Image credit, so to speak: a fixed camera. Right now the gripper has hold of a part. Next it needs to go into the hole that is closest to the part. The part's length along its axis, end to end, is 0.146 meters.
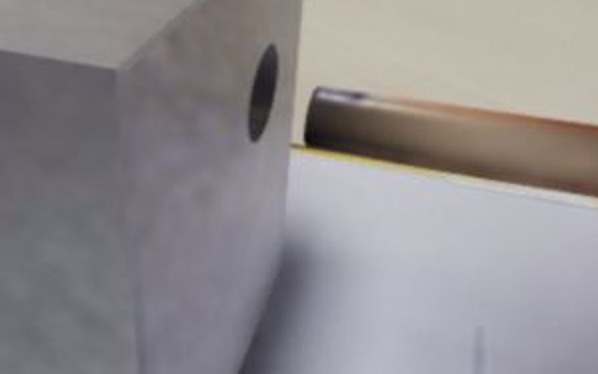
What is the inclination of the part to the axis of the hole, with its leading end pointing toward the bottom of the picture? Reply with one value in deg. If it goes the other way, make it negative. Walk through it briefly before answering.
Leading end at [312, 116]
30 mm back along its center line: [534, 151]
If it were straight, that would be at [532, 154]
The difference has a component of 3.6 px toward the top of the picture
At about 7.62 px/mm, that's 3.6 / 7.62 = 0.5 mm
Its back end leans asin(0.5 / 30) = 1° that way, so its leading end points toward the bottom of the picture
So: +1
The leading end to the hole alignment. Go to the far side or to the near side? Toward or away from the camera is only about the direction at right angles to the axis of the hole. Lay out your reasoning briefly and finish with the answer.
Leading end at [312, 116], hole at [263, 93]
Gap along the axis ≈ 6.8 mm
Pushed straight in, it lands at [266, 108]
Its miss has a component of 5.2 px to the far side
Scale that way ≈ 1.54 px/mm
Offset = 5.2 / 1.54 = 3.4 mm
So: Near side
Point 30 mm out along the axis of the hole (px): [485, 130]
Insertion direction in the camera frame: [-0.95, -0.19, 0.24]
